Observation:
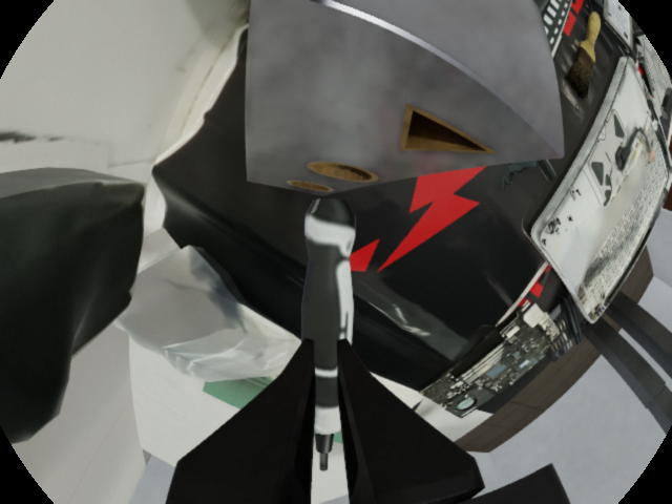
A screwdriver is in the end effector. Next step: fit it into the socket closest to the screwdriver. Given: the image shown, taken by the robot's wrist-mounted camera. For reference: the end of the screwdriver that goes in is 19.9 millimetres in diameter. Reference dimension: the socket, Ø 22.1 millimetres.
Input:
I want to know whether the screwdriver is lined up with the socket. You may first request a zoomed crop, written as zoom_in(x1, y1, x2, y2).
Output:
zoom_in(170, 150, 440, 420)
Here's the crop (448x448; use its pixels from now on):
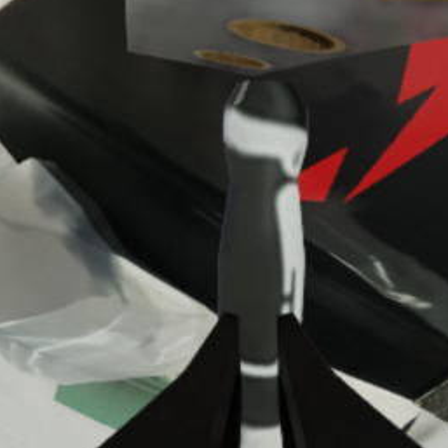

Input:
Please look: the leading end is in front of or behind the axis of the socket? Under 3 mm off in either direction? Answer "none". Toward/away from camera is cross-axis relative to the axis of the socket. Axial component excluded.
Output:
behind

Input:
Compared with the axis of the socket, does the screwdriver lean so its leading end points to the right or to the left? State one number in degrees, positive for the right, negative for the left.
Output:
-9

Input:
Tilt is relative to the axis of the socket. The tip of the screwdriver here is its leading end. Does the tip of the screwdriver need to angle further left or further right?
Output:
Further right

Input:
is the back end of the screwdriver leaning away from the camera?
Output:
no

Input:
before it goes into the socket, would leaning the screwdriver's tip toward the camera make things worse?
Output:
no
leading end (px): [267, 85]
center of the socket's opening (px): [286, 37]
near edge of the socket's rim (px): [289, 25]
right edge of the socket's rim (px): [334, 46]
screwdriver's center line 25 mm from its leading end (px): [263, 190]
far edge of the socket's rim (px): [283, 46]
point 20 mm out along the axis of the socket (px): [269, 123]
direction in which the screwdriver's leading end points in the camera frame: [0.03, -1.00, -0.03]
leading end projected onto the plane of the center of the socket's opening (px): [275, 41]
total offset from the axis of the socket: 0.74 cm
